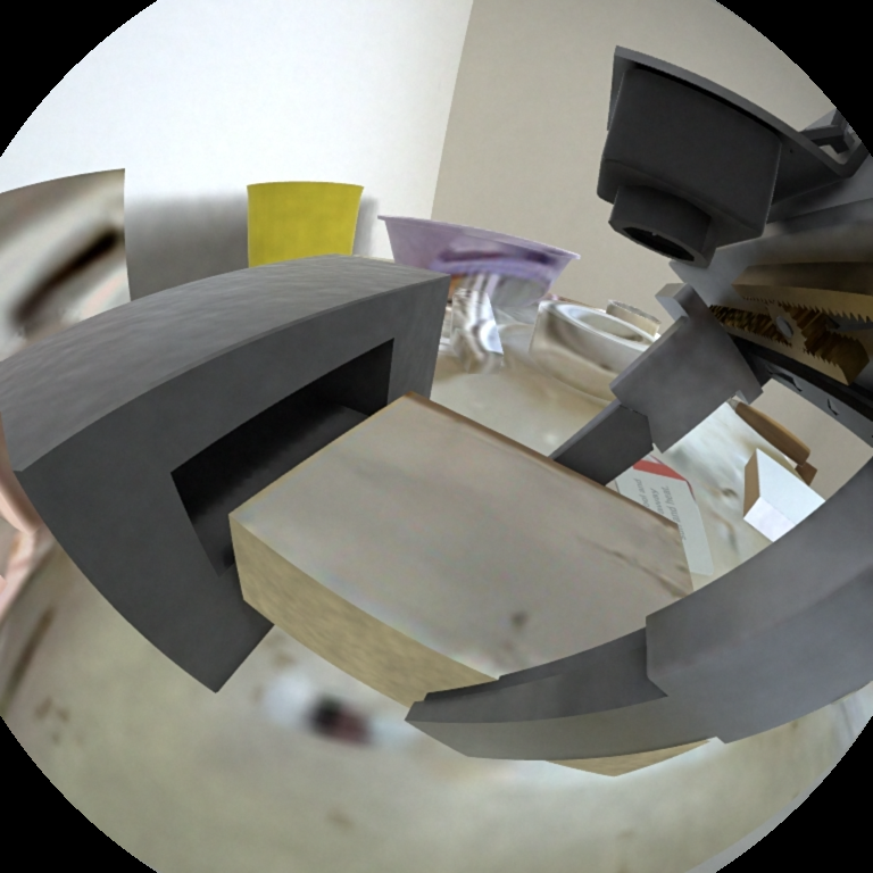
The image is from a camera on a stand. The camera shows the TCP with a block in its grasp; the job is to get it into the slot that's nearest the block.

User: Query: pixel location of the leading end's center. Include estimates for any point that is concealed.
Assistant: (336, 479)
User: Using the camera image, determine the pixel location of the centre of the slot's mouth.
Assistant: (313, 438)
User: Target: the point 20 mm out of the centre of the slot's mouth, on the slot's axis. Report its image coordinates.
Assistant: (388, 473)
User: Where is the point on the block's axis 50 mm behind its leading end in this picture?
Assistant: (521, 578)
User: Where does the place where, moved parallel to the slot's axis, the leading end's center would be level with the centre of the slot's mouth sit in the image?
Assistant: (321, 472)
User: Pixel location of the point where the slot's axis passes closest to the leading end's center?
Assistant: (329, 446)
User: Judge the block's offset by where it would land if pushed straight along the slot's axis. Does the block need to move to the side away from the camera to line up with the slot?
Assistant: No
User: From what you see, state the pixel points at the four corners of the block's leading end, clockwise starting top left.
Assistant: (228, 514), (411, 390), (390, 462), (243, 599)
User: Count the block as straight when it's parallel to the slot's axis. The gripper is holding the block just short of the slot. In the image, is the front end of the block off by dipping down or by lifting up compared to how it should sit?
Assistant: up
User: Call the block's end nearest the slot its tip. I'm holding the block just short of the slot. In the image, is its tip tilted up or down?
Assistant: Up
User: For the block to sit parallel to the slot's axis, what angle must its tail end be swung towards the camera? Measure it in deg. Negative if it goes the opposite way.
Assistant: 4
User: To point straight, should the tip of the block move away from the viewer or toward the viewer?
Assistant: away
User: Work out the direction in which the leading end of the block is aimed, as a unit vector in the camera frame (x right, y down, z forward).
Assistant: [-0.88, -0.44, 0.19]
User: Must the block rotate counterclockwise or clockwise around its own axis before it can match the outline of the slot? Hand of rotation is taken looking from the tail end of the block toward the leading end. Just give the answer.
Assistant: Counterclockwise
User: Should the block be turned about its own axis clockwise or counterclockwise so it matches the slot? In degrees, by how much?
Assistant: Counterclockwise, 7°
